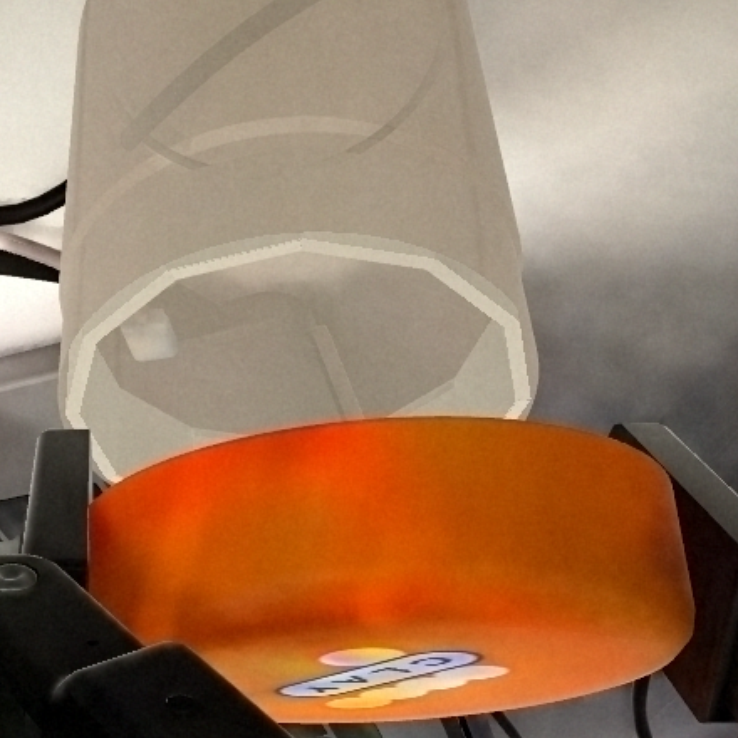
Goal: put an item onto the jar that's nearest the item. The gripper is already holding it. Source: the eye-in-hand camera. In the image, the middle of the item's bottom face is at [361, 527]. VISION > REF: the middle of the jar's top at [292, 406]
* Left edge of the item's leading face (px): [82, 547]
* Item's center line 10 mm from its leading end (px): [368, 604]
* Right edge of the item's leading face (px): [665, 505]
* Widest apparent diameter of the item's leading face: 597 px
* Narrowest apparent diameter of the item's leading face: 181 px
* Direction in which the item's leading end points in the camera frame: [-0.01, -0.94, 0.35]
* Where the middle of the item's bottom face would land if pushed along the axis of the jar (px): [346, 379]
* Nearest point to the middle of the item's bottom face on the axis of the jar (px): [302, 552]
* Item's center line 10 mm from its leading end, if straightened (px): [368, 596]
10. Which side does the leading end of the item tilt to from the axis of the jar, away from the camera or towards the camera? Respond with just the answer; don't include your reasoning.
Towards
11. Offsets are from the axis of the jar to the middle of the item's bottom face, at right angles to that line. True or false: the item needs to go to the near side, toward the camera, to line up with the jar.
False
